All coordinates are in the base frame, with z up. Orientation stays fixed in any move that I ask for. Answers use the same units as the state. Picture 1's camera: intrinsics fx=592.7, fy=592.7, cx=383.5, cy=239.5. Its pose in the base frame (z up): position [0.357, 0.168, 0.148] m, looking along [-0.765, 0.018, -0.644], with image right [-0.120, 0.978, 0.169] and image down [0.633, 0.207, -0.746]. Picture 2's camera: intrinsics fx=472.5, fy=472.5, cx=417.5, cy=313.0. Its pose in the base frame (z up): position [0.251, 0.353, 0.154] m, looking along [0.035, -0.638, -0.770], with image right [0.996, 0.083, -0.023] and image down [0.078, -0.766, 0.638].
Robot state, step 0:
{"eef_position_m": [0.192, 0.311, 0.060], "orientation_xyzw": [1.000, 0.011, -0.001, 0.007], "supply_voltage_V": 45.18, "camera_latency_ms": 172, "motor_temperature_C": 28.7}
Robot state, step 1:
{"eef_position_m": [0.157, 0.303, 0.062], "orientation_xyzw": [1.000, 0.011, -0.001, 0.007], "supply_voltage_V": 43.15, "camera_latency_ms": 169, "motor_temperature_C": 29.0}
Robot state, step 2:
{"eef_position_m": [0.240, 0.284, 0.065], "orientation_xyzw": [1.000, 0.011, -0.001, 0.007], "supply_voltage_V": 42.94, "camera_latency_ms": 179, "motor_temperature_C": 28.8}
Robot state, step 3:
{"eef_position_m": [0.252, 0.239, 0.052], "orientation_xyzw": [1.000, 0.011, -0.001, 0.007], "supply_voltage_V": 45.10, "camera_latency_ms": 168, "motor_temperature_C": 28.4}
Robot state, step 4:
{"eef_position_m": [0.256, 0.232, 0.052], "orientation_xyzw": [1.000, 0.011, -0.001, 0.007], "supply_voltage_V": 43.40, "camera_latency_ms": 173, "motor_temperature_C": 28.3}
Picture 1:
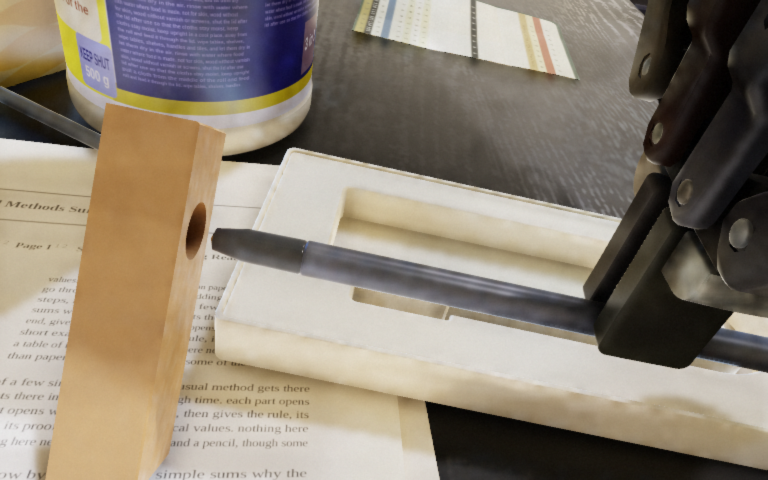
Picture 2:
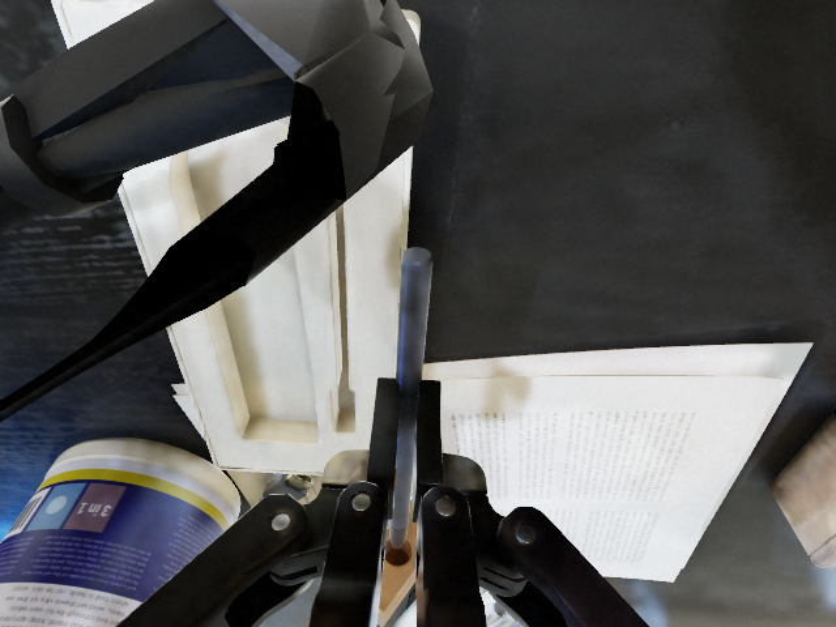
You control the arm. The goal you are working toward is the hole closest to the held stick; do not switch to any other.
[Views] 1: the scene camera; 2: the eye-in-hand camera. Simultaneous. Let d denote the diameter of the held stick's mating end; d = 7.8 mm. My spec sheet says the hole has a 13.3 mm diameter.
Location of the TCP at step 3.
[0.252, 0.239, 0.052]
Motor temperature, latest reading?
28.3 C
